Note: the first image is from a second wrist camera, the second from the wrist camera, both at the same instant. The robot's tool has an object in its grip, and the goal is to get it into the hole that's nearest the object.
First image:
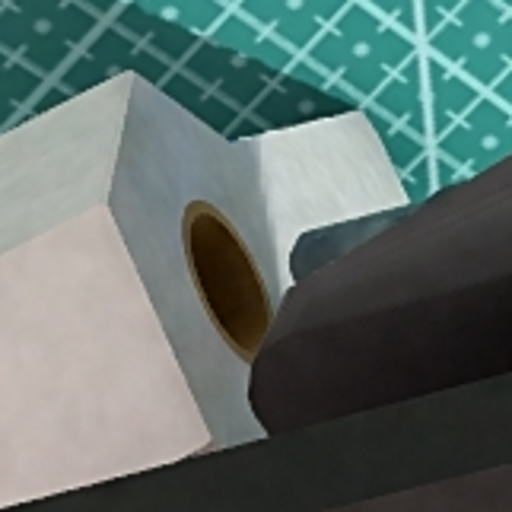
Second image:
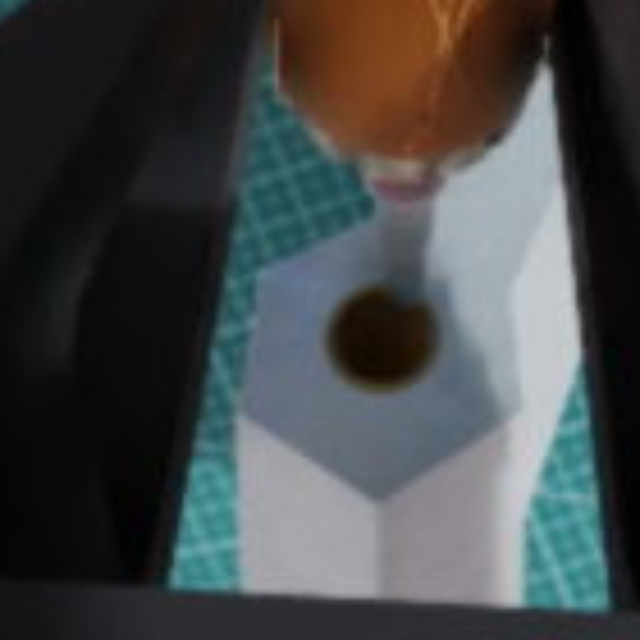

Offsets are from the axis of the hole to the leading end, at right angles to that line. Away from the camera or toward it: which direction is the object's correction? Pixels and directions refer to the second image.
Toward the camera.

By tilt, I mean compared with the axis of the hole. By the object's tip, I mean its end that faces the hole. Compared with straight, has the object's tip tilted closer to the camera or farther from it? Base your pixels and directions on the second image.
Farther from the camera.

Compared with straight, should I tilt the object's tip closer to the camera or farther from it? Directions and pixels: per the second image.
Closer to the camera.

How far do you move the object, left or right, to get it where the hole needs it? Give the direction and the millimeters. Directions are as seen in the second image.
3.4 mm left

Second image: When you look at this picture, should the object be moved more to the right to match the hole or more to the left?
left

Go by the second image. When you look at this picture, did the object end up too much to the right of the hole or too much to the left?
right
